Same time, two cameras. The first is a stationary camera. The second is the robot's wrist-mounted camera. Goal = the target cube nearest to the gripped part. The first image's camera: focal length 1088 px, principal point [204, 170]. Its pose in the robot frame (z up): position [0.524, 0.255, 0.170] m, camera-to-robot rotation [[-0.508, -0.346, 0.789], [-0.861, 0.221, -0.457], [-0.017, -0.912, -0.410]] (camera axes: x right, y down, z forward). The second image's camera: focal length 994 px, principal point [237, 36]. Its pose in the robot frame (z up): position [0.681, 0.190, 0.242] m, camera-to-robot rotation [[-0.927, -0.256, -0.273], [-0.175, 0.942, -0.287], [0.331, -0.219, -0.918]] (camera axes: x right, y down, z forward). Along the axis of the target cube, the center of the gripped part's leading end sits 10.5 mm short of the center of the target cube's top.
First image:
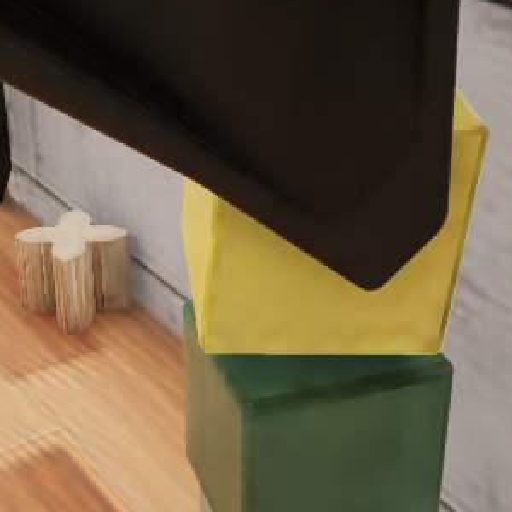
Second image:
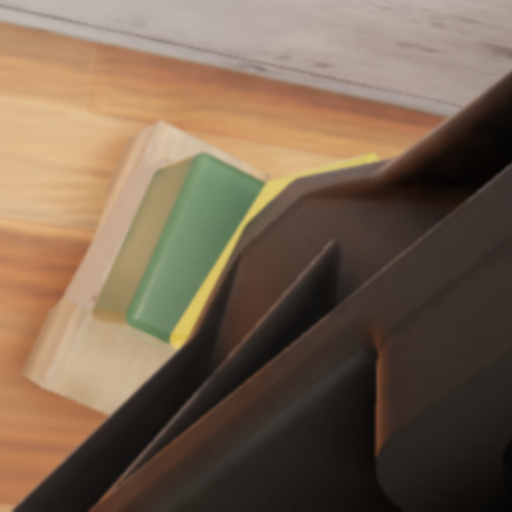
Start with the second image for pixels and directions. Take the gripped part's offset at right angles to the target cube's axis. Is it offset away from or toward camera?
Away
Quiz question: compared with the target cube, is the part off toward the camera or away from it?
Away from it
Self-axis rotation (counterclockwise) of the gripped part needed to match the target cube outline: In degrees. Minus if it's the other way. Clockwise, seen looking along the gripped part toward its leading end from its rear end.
12
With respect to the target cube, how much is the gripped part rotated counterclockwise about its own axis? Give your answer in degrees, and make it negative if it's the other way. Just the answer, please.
-12
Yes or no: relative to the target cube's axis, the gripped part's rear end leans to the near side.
no
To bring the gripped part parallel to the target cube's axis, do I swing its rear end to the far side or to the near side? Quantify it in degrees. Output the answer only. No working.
near side, 6°
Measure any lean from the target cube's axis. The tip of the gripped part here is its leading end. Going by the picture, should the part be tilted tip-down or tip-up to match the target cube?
tip-up
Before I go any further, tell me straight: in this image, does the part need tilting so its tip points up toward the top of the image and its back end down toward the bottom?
Yes
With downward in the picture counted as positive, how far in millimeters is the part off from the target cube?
+6.0 mm
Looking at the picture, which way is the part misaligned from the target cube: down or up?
Down
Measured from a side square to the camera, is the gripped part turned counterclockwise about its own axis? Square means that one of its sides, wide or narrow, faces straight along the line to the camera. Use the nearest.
no
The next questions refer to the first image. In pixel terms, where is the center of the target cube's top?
[311, 329]
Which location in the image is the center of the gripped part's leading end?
[302, 288]
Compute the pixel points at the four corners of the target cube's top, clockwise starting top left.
[179, 296], [366, 264], [460, 365], [243, 410]
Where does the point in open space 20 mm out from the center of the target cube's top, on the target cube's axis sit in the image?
[315, 198]
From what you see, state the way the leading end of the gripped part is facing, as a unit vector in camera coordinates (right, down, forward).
[-0.08, 0.89, 0.45]
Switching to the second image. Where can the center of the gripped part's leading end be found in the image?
[290, 312]
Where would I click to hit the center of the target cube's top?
[242, 270]
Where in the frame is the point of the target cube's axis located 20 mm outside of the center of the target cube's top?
[290, 270]
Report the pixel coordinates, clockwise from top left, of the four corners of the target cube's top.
[201, 147], [349, 222], [284, 397], [123, 323]
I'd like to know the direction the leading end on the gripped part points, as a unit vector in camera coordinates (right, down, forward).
[-0.42, 0.25, 0.87]
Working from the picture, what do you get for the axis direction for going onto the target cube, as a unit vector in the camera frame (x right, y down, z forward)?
[-0.33, 0.22, 0.92]
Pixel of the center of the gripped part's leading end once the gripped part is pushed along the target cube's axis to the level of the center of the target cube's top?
[265, 310]
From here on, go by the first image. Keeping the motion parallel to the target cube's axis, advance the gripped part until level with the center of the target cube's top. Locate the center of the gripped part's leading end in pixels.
[300, 358]
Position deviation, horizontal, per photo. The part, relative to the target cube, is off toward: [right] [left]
Left
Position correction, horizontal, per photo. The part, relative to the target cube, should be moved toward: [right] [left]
Right
